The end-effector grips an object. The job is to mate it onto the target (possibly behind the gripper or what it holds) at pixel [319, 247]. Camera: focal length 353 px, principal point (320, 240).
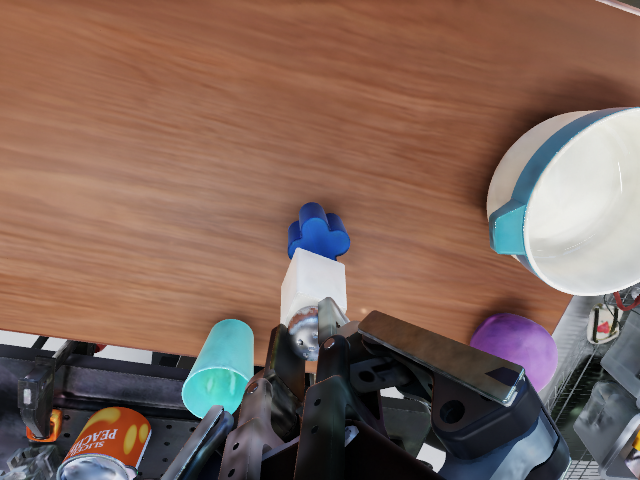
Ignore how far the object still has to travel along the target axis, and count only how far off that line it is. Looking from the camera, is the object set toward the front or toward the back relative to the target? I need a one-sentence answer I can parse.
It is set toward the back.
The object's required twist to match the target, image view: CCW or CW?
CW
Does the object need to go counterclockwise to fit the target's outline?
No
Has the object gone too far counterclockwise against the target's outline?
Yes
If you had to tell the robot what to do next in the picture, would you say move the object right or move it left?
I'd say move it right.
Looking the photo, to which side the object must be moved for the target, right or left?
Right
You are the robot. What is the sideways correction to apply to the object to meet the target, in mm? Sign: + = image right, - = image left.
+7.5 mm
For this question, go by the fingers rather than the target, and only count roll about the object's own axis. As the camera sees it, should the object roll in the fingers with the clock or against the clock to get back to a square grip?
with the clock
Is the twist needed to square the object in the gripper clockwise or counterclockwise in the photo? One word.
clockwise
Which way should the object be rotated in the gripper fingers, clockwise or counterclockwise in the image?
Clockwise
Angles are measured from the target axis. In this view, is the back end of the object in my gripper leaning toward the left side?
Yes
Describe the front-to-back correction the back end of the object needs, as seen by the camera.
Leaning away from the camera
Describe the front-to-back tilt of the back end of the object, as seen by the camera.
Leaning toward the camera
